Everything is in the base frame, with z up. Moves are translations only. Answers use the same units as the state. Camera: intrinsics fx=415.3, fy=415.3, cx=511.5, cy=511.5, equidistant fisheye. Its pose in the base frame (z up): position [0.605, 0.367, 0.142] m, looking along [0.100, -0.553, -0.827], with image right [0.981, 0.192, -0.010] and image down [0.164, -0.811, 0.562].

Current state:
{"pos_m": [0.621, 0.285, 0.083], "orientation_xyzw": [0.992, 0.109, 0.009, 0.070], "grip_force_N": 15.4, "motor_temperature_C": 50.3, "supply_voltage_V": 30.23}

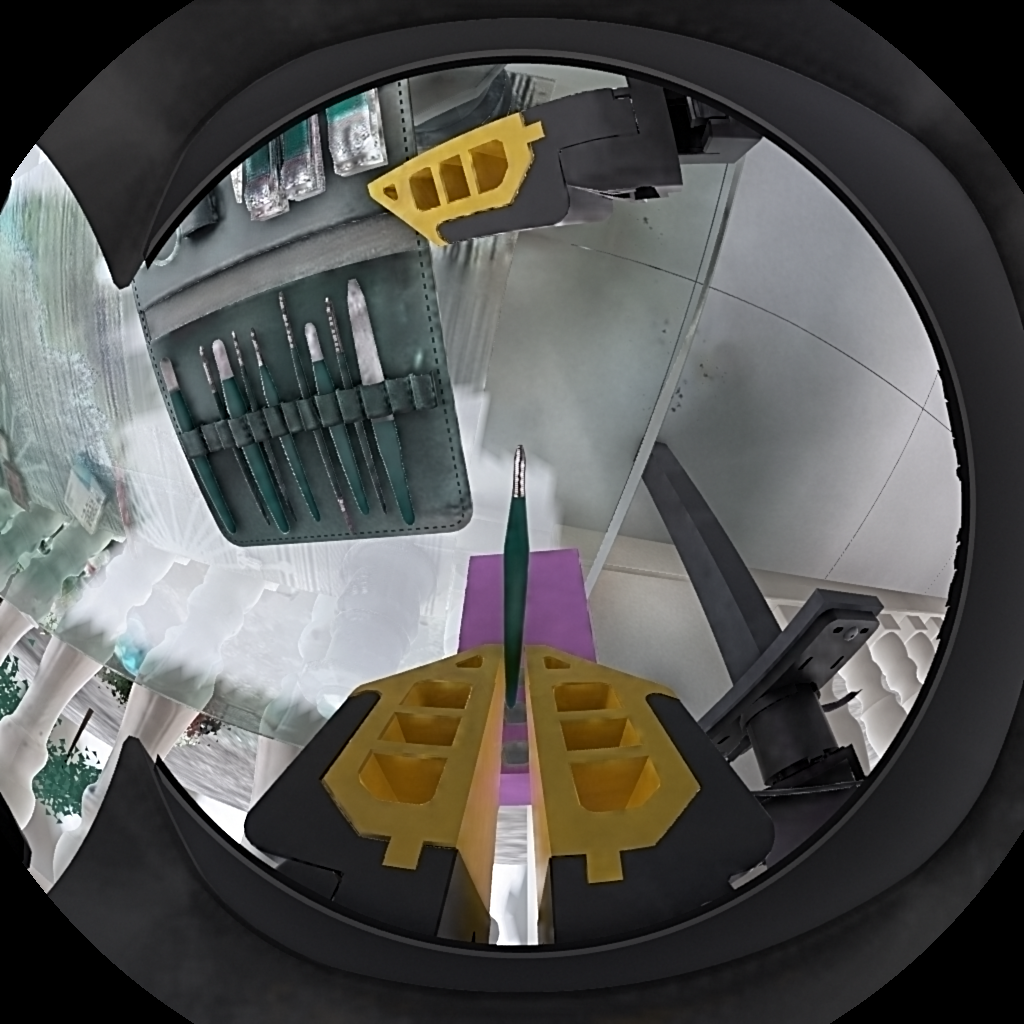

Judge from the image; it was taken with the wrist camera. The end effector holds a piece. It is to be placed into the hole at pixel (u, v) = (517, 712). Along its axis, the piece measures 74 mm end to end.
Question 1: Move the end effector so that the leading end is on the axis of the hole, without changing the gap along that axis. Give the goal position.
[0.621, 0.285, 0.076]
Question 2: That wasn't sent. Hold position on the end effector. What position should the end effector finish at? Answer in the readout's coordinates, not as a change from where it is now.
[0.621, 0.285, 0.083]
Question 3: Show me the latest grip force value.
15.4 N
